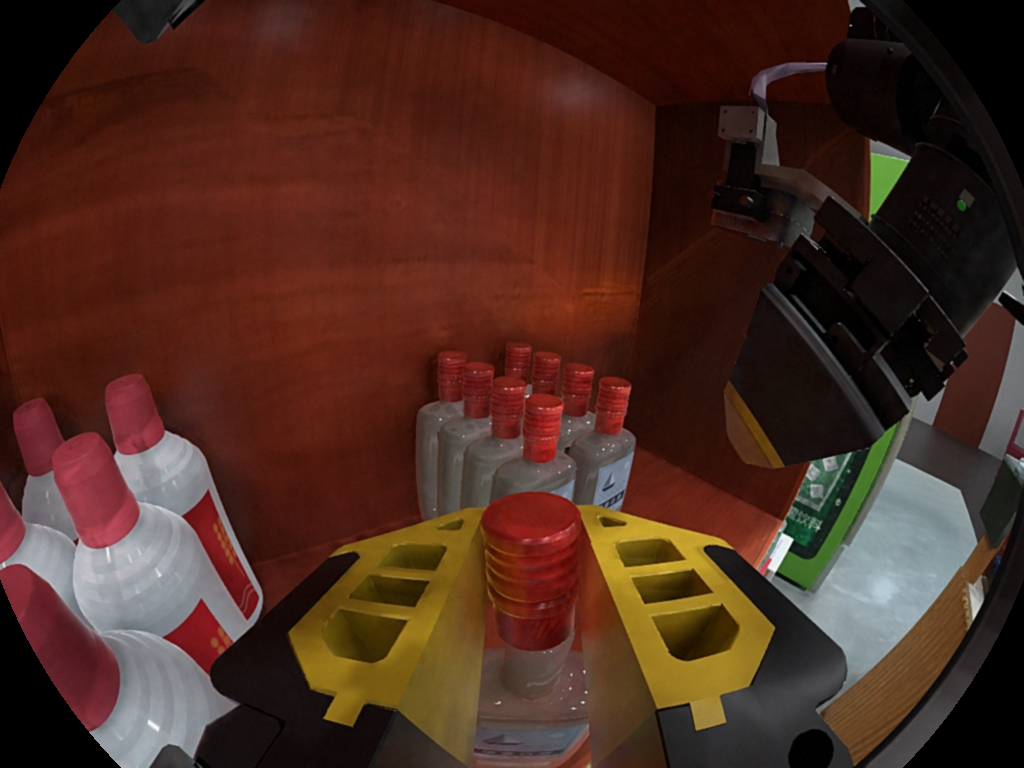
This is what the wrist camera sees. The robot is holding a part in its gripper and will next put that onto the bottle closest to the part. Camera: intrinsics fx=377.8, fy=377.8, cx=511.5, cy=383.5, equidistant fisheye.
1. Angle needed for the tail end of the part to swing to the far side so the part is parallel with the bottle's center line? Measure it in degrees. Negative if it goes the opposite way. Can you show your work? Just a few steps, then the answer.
Lower end at (534, 624)
30 mm back along its center line: (531, 536)
If it were straight, that would be at (549, 551)
The difference has a component of 13.6 px to the far side
At about 3.1 px/mm, that's 13.6 / 3.1 = 4.4 mm
Its tail end leans asin(4.4 / 30) = 8° that way, so its lower end points to the near side
Answer: -8

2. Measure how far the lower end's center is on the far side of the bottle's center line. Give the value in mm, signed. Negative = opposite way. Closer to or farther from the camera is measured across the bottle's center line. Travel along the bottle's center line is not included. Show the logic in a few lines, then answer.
Lower end at (534, 624), bottle at (541, 630)
Gap along the axis ≈ 3.6 mm
Pushed straight on, it lands at (533, 630)
Its miss has a component of 1.9 px to the near side
Scale that way ≈ 2.89 px/mm
Offset = 1.9 / 2.89 = 0.7 mm
Answer: -0.7

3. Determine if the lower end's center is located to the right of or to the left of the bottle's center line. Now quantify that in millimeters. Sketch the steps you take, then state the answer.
Lower end at (534, 624), bottle at (541, 630)
Gap along the axis ≈ 3.6 mm
Pushed straight on, it lands at (533, 630)
Its miss has a component of 7.9 px left
Scale that way ≈ 3.63 px/mm
Offset = 7.9 / 3.63 = 2.2 mm
Answer: left, 2.2 mm

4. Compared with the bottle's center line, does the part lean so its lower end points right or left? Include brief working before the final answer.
Lower end at (534, 624)
30 mm back along its center line: (531, 536)
If it were straight, that would be at (549, 551)
The difference has a component of 21.0 px left
At about 4.49 px/mm, that's 21.0 / 4.49 = 4.7 mm
Its tail end leans asin(4.7 / 30) = 9° that way, so its lower end points right
Answer: right

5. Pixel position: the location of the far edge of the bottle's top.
(547, 605)

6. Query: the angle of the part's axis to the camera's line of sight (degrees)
43°
